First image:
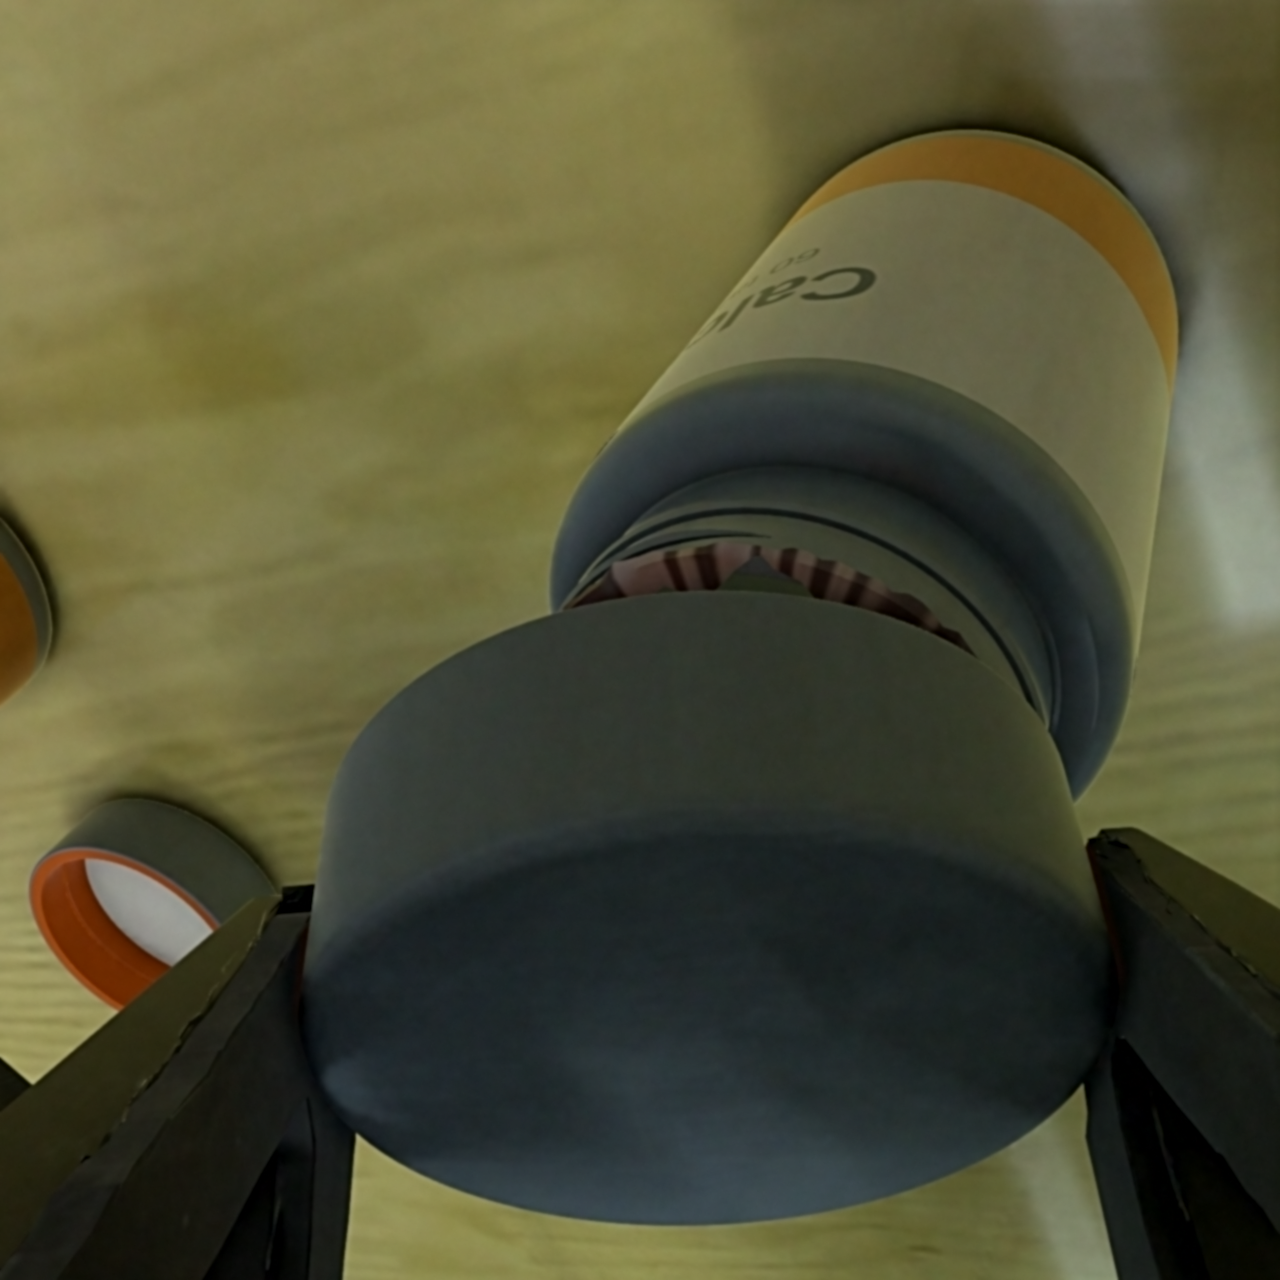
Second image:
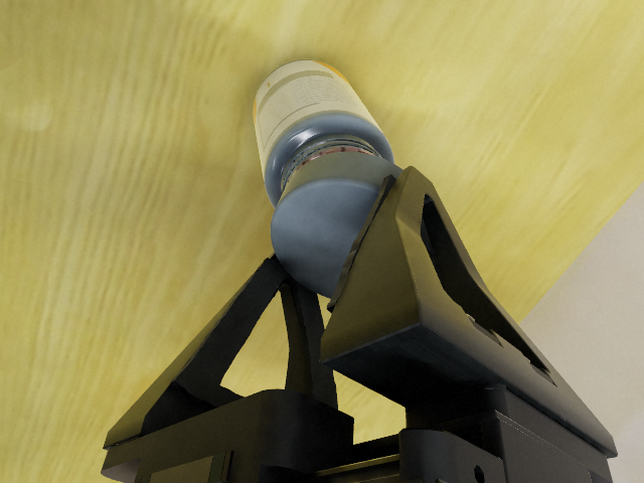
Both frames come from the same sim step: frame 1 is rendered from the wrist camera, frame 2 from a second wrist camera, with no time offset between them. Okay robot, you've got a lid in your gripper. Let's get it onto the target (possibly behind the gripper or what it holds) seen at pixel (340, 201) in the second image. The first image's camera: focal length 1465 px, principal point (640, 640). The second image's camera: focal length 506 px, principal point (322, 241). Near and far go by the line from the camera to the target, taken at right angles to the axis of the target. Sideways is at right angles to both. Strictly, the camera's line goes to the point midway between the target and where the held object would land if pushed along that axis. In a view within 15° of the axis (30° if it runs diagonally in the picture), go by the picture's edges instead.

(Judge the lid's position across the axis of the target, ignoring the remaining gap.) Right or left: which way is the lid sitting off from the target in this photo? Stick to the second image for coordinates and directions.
right

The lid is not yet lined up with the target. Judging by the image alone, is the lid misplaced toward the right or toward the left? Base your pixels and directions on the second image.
Toward the right

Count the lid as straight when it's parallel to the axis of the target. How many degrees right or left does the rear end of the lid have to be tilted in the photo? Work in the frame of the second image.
24° right.

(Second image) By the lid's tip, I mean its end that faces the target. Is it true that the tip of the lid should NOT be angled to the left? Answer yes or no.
no

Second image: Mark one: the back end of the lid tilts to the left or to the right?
left

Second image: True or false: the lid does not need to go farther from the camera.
True

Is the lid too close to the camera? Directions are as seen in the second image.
No.

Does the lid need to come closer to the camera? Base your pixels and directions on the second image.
Yes.
